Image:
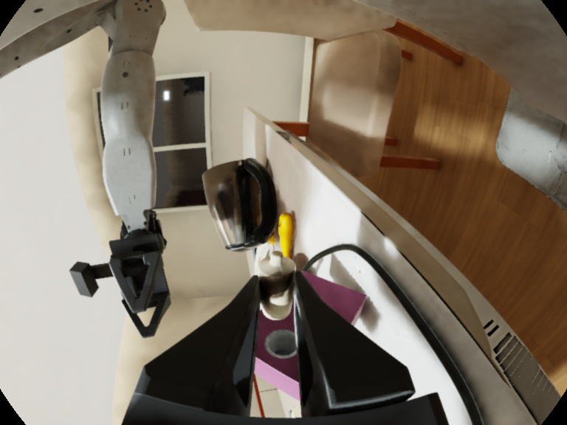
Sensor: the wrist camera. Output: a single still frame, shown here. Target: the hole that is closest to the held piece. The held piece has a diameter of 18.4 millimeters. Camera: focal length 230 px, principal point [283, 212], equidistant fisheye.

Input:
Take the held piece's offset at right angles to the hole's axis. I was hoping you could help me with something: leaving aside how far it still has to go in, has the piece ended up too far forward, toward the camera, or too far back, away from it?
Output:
back
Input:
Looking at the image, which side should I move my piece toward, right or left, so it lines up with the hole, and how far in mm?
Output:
Right, 4.6 mm
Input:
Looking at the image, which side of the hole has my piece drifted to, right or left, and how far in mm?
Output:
Left, 4.6 mm
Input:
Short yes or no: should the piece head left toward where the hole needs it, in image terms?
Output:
No
